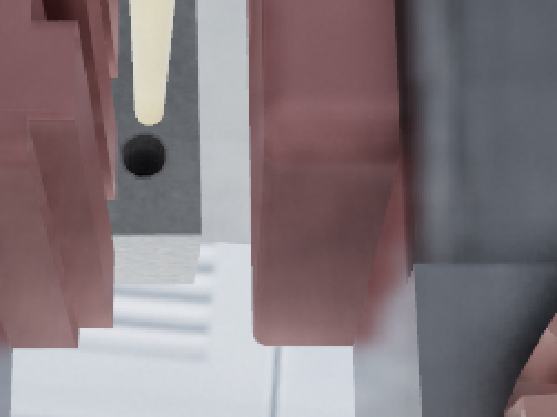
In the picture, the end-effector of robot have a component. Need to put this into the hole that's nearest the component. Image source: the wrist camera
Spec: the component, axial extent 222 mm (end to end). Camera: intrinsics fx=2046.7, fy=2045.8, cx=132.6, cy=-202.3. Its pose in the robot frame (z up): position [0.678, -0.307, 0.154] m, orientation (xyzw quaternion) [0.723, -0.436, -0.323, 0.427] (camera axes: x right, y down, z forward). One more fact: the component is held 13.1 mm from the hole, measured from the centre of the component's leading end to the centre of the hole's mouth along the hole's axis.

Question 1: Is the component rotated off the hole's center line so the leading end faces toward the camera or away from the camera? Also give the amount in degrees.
away, 4°

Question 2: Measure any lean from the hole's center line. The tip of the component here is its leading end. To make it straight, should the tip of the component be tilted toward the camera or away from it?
The tip should be tilted 4° toward the camera.

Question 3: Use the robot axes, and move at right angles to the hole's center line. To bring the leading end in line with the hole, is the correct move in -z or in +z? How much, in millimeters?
+z, 2.4 mm

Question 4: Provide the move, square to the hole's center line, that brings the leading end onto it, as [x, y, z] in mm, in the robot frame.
[-0.1, 0.3, 2.4]

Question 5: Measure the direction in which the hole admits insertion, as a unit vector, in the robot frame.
[-0.91, -0.40, 0.00]

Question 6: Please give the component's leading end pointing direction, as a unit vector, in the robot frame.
[-0.91, -0.41, -0.07]

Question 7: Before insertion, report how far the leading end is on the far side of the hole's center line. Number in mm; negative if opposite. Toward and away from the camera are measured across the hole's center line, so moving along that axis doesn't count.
2.4

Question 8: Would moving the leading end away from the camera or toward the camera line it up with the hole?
toward
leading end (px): (149, 112)
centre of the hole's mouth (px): (144, 155)
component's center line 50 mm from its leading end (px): (151, 15)
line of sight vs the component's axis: 13°
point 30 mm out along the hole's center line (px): (147, 93)
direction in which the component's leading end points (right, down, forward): [0.00, 0.37, 0.93]
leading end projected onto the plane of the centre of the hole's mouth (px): (147, 139)
